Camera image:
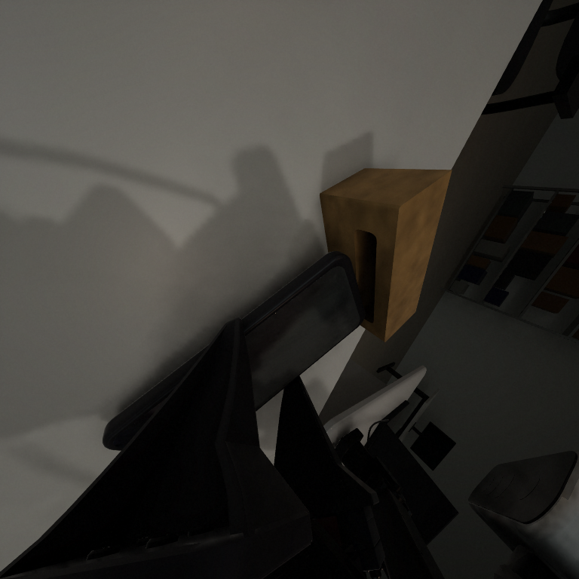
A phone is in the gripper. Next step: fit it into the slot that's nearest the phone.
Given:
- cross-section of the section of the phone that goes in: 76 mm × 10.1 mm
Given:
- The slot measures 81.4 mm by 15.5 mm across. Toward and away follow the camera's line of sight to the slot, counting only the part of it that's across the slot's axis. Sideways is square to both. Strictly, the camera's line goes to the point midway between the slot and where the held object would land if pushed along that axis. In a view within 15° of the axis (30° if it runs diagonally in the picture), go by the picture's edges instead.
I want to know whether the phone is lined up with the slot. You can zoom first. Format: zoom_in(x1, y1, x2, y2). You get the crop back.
zoom_in(230, 180, 490, 440)
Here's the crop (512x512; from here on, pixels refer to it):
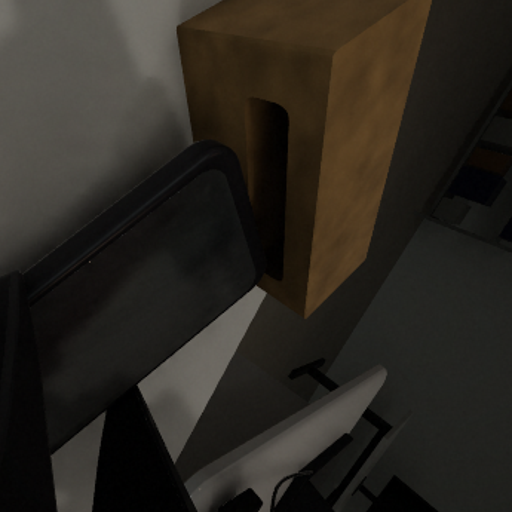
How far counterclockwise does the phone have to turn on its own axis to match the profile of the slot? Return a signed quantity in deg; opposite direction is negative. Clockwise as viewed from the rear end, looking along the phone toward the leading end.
-1.4
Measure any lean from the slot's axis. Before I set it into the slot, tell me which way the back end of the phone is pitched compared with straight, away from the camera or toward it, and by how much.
Away from the camera by 12.2°
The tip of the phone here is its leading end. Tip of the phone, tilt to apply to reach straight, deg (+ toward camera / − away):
-12.2°
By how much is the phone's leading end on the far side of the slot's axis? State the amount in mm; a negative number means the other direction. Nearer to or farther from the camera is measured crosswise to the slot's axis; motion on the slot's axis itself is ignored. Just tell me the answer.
0.5
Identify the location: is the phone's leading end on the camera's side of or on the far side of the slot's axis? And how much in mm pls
0.5 mm to the far side
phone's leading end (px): (248,210)
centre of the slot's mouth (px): (266,204)
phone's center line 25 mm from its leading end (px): (193,255)
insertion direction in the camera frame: [0.78, -0.55, 0.30]
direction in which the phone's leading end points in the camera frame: [0.79, -0.61, 0.09]
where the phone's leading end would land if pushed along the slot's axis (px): (261,200)
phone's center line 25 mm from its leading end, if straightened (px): (196,252)
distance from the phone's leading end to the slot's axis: 2.2 mm
